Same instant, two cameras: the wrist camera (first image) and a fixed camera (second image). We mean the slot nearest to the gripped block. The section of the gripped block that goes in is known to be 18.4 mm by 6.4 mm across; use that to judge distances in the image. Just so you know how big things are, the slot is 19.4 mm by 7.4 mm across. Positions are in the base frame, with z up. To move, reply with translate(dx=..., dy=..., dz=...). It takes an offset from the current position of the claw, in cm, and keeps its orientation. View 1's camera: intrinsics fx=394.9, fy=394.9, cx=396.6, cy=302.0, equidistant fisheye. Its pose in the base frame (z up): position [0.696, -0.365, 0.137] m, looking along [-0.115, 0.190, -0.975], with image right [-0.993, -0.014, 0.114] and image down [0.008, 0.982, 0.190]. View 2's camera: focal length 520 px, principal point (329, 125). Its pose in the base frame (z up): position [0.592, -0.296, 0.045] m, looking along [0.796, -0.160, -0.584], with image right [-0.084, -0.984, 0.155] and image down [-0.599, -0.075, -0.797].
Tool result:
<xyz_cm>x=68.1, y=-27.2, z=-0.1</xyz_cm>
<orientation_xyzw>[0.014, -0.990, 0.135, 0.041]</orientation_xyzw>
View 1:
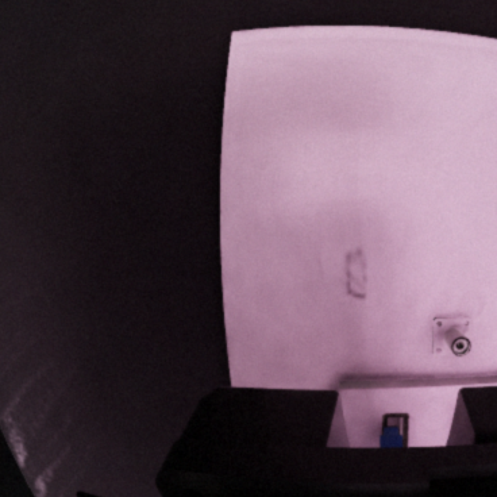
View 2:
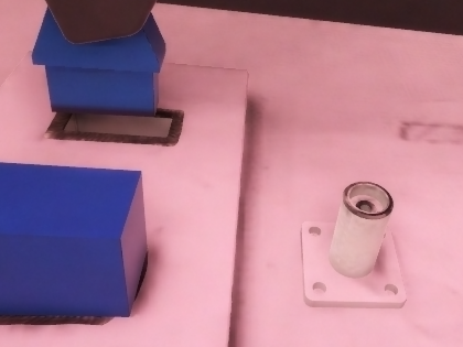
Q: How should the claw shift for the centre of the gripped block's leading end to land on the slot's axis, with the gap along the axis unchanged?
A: translate(dx=-0.2, dy=-0.2, dz=0.0)
